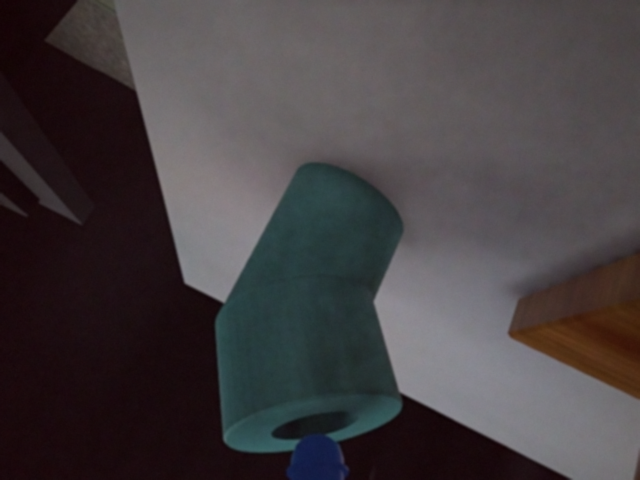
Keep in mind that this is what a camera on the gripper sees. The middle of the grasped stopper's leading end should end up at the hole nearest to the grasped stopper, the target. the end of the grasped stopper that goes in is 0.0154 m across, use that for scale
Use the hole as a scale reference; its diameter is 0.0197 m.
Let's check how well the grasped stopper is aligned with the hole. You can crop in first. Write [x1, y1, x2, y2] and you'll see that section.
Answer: [240, 310, 410, 480]
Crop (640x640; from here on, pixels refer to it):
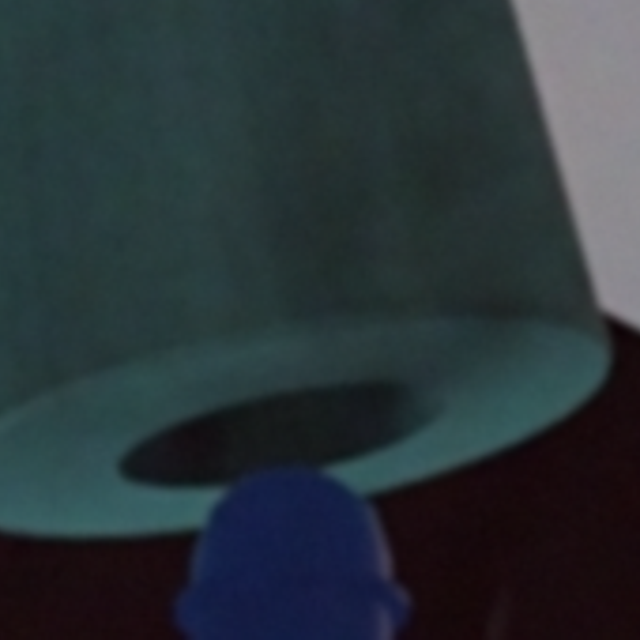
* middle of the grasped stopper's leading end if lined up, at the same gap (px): [293, 491]
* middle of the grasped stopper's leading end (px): [289, 491]
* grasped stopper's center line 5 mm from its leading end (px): [291, 581]
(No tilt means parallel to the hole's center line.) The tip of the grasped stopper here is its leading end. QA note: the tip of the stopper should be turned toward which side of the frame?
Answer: Left
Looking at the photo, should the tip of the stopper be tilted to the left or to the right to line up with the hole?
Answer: To the left.
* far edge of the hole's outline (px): [291, 477]
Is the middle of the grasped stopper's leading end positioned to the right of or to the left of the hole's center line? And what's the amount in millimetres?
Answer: 0.2 mm left
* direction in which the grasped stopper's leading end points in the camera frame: [-0.02, -0.71, 0.70]
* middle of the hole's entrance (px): [284, 438]
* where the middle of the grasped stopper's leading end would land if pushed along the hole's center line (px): [280, 438]
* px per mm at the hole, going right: 17.1
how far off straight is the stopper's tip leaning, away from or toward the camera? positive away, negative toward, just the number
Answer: +10°
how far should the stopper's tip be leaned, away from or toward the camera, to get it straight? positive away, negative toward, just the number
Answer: -10°
